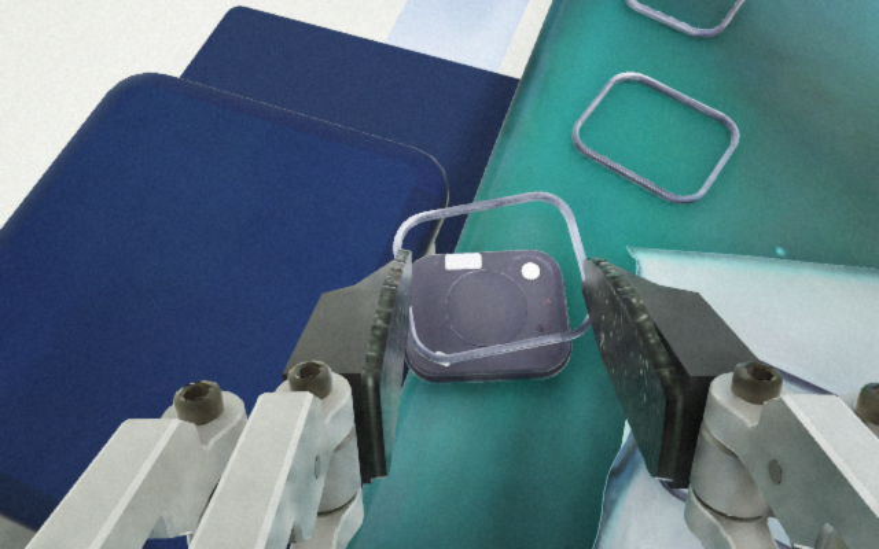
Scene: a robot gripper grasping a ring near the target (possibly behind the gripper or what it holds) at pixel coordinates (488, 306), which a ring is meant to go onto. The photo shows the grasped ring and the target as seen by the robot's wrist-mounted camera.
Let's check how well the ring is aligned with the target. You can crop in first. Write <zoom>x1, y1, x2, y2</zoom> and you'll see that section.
<zoom>340, 190, 630, 480</zoom>
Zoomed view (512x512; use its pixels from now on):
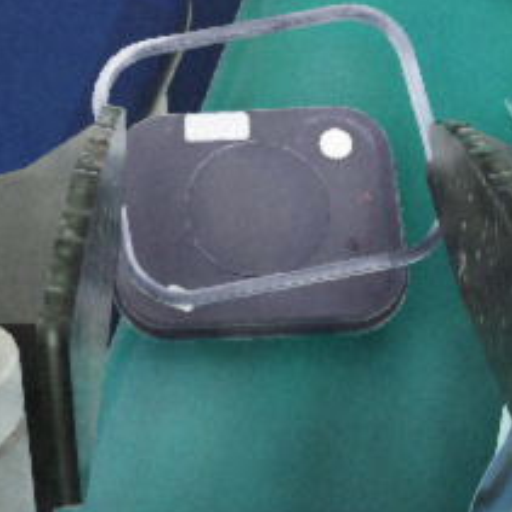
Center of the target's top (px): (261, 205)
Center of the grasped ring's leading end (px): (269, 151)
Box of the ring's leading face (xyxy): [96, 10, 450, 305]
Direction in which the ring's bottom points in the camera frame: [0.03, 0.30, 0.95]
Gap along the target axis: 12.1 mm
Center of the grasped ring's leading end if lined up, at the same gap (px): (265, 172)
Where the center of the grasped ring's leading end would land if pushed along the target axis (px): (265, 185)
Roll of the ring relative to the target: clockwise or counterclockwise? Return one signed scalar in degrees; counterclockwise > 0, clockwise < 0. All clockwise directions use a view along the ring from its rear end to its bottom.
11
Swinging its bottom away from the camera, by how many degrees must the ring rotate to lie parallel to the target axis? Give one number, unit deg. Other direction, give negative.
-6
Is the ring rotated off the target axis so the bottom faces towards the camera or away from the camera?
Away
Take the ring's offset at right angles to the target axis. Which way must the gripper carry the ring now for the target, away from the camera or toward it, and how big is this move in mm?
Toward the camera, 3.1 mm.
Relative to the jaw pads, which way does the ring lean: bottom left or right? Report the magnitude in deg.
Can't tell exactly from this view: somewhere between 7 degrees left and 23 degrees right. I'd look again from closer, or from another side.
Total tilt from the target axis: 7 degrees
